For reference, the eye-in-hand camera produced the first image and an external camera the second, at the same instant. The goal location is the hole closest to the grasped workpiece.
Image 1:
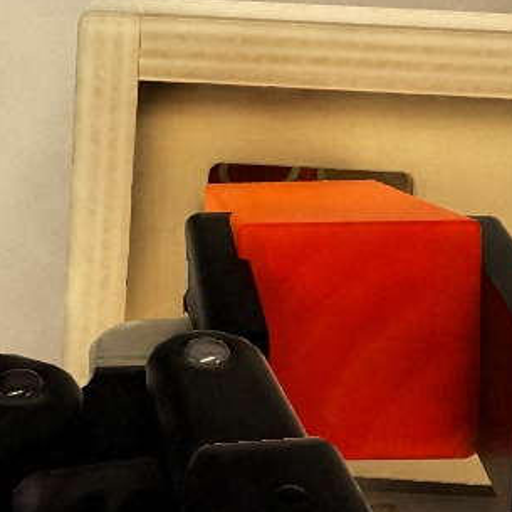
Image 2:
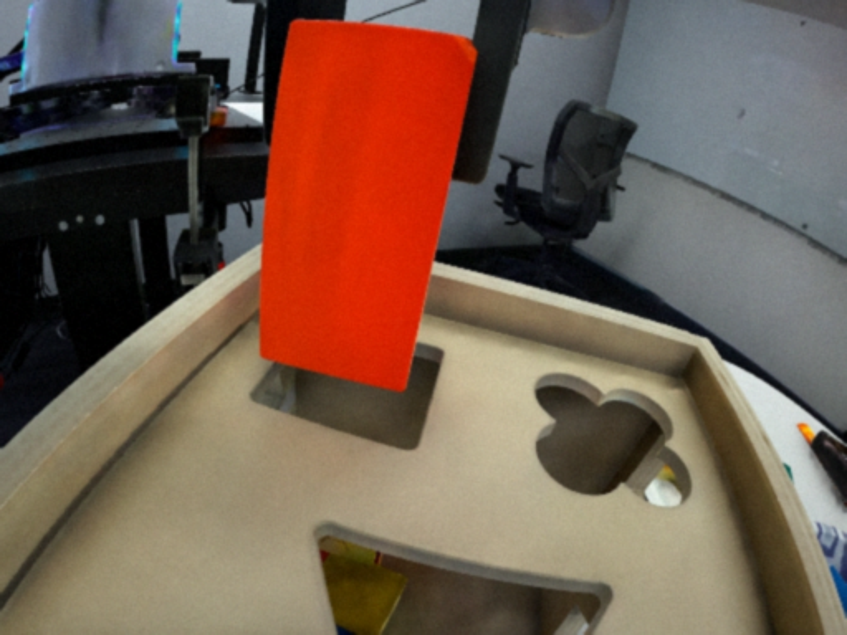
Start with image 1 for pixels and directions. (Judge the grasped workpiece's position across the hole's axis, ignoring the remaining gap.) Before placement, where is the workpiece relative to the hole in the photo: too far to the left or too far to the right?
It's too far to the left.

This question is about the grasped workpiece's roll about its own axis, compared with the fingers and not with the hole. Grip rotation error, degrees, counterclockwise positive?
+2°

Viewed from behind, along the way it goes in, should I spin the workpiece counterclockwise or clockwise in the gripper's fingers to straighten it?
clockwise

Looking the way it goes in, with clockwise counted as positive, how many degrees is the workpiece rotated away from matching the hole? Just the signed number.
-5

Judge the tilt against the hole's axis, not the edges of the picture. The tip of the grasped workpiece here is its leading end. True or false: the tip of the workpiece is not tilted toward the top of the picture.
True

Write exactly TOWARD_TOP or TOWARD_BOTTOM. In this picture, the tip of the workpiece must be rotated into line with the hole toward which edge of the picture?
TOWARD_TOP

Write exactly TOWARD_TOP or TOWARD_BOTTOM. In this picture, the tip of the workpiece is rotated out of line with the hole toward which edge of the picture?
TOWARD_BOTTOM

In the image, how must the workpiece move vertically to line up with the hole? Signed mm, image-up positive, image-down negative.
-1.6 mm
